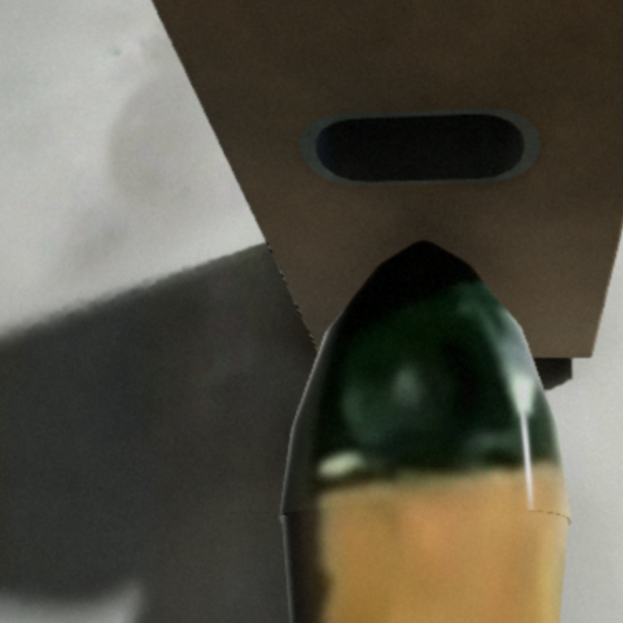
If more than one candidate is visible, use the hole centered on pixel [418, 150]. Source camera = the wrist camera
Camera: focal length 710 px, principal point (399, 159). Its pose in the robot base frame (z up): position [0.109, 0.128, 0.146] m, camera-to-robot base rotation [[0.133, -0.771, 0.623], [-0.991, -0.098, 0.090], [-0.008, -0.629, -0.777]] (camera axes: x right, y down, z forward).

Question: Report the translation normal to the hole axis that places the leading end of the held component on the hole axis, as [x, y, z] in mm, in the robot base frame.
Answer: [-0.1, 1.2, 20.0]
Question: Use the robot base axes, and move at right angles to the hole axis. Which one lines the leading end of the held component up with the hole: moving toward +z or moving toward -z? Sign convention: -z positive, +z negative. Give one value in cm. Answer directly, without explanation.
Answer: -2.0
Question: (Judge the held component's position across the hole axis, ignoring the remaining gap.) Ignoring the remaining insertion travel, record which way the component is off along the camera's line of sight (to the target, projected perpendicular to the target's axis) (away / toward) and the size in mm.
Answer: Away, 20 mm
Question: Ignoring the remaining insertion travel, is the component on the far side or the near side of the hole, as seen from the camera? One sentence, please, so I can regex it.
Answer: It is on the far side.
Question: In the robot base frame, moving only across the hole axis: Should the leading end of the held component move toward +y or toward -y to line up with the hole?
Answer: +y
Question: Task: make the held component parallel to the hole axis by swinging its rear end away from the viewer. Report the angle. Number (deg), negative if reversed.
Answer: -1
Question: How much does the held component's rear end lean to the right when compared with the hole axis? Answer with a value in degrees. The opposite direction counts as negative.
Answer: 1
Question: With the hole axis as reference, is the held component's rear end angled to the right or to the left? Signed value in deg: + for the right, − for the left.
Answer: 1
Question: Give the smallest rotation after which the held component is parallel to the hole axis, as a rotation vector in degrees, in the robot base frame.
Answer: [0, 1, -1]
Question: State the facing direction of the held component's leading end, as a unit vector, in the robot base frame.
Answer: [0.99, 0.11, 0.01]
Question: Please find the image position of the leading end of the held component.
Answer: (423, 247)
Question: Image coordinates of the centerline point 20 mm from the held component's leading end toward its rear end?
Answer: (423, 363)
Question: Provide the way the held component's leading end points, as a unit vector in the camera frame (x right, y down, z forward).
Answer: [0.02, -0.79, 0.62]
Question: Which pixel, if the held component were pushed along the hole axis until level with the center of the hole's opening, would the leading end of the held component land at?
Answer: (424, 225)
